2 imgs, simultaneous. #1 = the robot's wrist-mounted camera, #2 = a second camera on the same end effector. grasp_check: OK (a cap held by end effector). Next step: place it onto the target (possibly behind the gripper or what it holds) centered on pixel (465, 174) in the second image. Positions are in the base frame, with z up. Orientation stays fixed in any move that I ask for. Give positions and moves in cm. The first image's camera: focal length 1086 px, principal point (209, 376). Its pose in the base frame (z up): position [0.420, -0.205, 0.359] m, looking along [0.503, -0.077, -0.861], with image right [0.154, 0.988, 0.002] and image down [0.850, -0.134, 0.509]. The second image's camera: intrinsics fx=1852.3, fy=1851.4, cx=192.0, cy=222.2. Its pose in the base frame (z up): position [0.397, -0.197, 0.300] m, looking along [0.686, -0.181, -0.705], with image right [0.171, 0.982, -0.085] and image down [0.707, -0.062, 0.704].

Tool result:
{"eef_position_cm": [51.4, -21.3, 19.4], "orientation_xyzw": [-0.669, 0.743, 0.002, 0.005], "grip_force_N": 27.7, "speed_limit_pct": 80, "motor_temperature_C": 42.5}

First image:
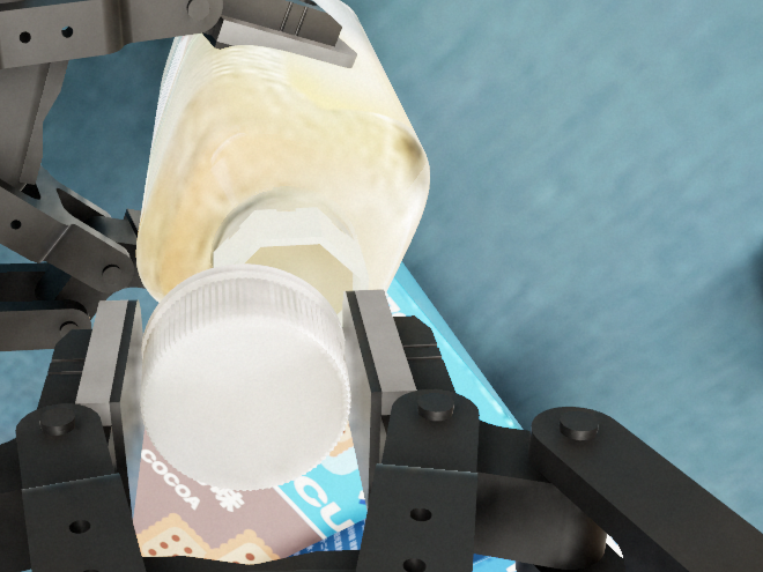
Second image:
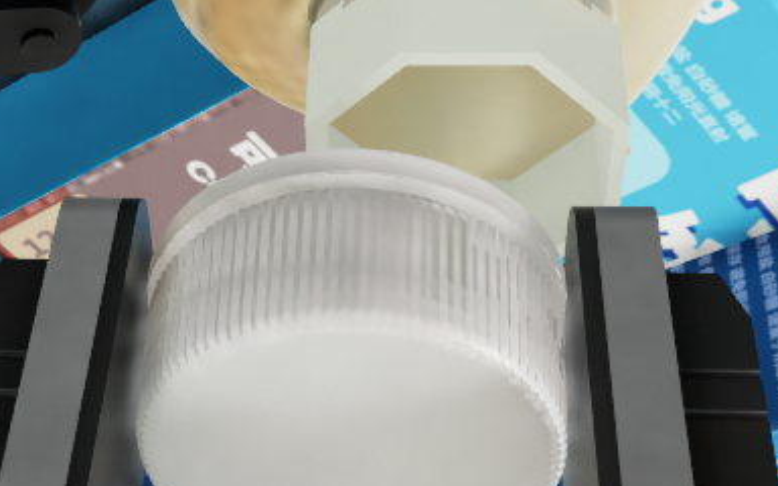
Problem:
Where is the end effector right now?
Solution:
[51.4, -21.3, 19.4]
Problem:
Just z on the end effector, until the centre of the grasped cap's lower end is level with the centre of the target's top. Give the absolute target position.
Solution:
[51.4, -21.3, 18.0]
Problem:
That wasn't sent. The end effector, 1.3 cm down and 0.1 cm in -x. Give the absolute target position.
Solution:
[51.3, -21.3, 18.1]
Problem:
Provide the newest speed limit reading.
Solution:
80%
